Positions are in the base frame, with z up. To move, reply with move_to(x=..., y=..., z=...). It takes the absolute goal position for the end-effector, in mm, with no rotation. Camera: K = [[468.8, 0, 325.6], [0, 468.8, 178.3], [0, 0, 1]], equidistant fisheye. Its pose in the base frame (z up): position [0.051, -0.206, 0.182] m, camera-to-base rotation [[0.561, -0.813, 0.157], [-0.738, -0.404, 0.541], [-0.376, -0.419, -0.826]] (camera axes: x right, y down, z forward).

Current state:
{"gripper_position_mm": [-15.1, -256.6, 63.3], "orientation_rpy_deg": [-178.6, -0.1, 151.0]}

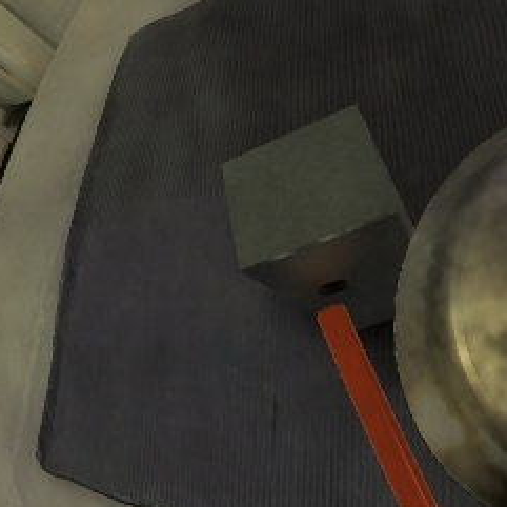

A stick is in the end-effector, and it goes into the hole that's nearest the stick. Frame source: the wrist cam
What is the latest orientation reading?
[-178.6, -0.1, 151.0]
